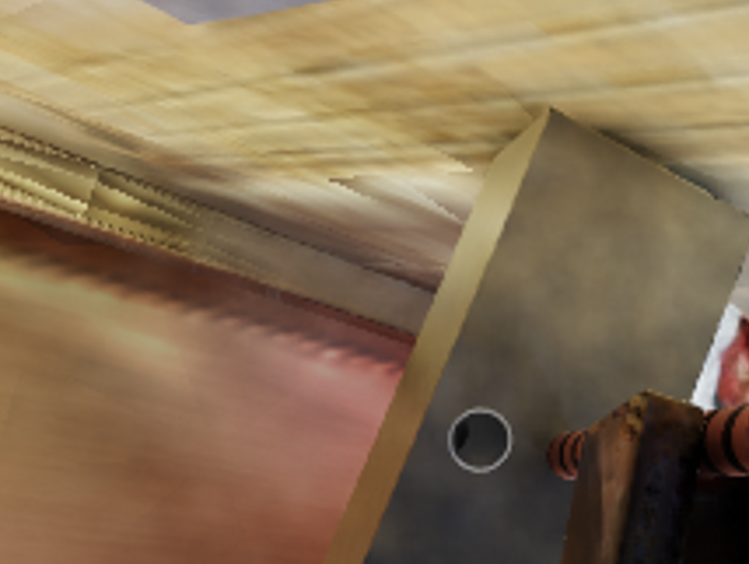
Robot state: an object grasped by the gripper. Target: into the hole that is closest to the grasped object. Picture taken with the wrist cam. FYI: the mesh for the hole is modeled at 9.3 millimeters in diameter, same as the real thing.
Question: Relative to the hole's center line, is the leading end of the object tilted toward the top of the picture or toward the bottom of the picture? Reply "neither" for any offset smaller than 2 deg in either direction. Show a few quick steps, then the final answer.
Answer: Leading end at (567, 456)
50 mm back along its center line: (690, 445)
If it were straight, that would be at (688, 483)
The difference has a component of 37.8 px toward the top of the picture
At about 8.14 px/mm, that's 37.8 / 8.14 = 4.6 mm
Its rear end leans asin(4.6 / 50) = 5° that way, so its leading end points toward the bottom of the picture
So: down

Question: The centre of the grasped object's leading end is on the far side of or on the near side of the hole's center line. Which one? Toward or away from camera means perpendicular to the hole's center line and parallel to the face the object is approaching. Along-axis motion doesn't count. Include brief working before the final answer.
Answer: Leading end at (567, 456), hole at (480, 439)
Gap along the axis ≈ 1.2 mm
Pushed straight in, it lands at (565, 455)
Its miss has a component of 86.3 px to the far side
Scale that way ≈ 5.87 px/mm
Offset = 86.3 / 5.87 = 14.7 mm
So: far side
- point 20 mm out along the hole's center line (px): (510, 447)
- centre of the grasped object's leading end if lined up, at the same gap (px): (482, 440)
